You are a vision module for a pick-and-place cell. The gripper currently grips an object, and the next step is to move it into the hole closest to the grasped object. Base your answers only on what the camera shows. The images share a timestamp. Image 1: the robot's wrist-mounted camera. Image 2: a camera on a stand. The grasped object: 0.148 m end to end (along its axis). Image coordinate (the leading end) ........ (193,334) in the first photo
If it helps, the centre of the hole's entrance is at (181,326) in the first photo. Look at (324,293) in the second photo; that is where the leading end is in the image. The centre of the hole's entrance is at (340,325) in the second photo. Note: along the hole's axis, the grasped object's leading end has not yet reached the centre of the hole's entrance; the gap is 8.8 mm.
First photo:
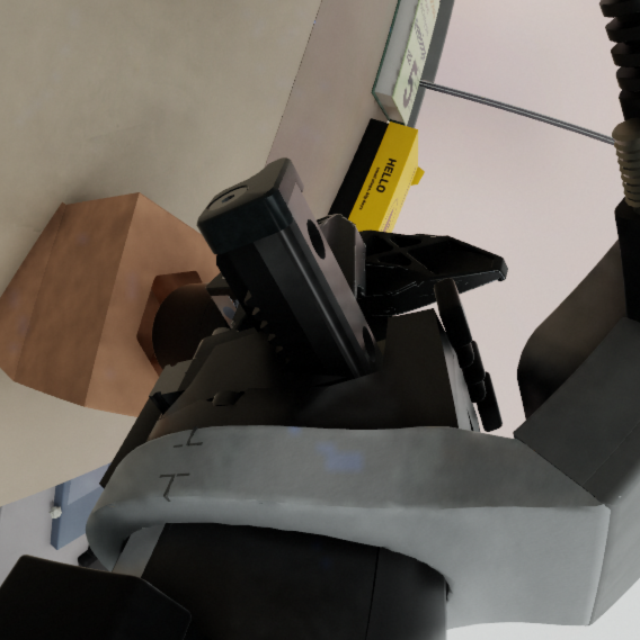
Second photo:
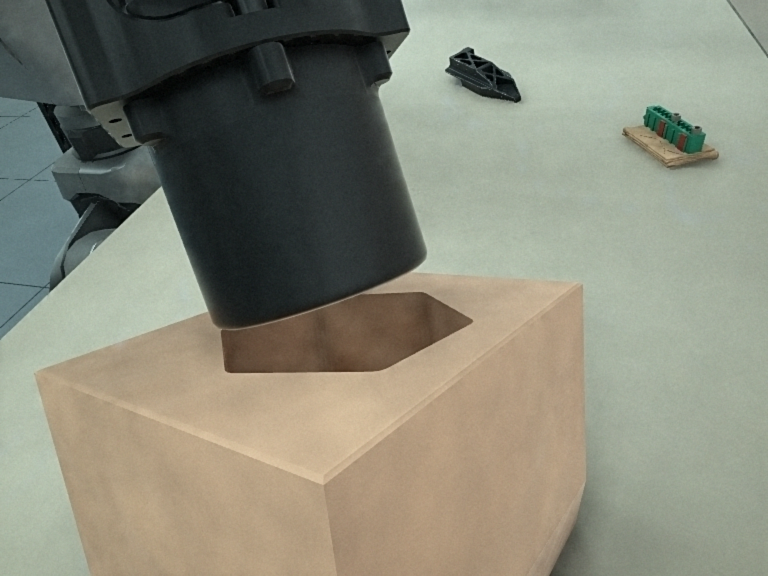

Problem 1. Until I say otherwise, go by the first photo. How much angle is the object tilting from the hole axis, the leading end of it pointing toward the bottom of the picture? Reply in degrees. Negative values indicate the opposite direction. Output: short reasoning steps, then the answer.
Leading end at (193,334)
50 mm back along its center line: (270,338)
If it were straight, that would be at (287,339)
The difference has a component of 0.8 px toward the top of the picture
At about 2.41 px/mm, that's 0.8 / 2.41 = 0.3 mm
Its back end leans asin(0.3 / 50) = 0° that way
Final answer: 0
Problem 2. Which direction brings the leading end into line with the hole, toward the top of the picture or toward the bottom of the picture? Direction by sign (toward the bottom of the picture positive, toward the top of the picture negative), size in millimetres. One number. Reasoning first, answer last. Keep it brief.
Leading end at (193,334), hole at (181,326)
Gap along the axis ≈ 8.8 mm
Pushed straight in, it lands at (179,333)
Its miss has a component of 7.0 px toward the bottom of the picture
Scale that way ≈ 2.01 px/mm
Offset = 7.0 / 2.01 = 3.5 mm
Final answer: -3.5
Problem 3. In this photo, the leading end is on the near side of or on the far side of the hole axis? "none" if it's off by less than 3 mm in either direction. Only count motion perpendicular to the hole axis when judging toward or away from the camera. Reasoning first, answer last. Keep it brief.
The first photo: leading end at (193,334), hole at (181,326)
The second photo: leading end at (324,293), hole at (340,325)
Let g be the gap along the axis, d the offset away from the first photo's camera, and s the offset downward in the first photo
s ≈ 3.5 mm
In the first photo it looks 6.1 mm out along the axis: 0.76 g + 0.65 d - 0.01 s = 6.1
In the second photo it looks 7.6 mm out along the axis: 0.95 g - 0.16 d - 0.26 s = 7.6
Solving: g = 8.8 mm, d = -0.9 mm
Final answer: none
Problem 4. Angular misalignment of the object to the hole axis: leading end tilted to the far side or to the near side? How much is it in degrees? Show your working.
Leading end at (193,334)
50 mm back along its center line: (270,338)
If it were straight, that would be at (287,339)
The difference has a component of 13.6 px to the near side
At about 1.18 px/mm, that's 13.6 / 1.18 = 11.5 mm
Its back end leans asin(11.5 / 50) = 13° that way, so its leading end points to the far side
Final answer: 13° to the far side
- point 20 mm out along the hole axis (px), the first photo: (214,328)
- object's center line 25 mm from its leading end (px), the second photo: (287,184)
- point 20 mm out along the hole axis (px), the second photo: (329,240)
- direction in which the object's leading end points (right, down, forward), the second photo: [0.31, 0.94, 0.13]
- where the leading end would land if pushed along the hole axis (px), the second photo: (329,330)
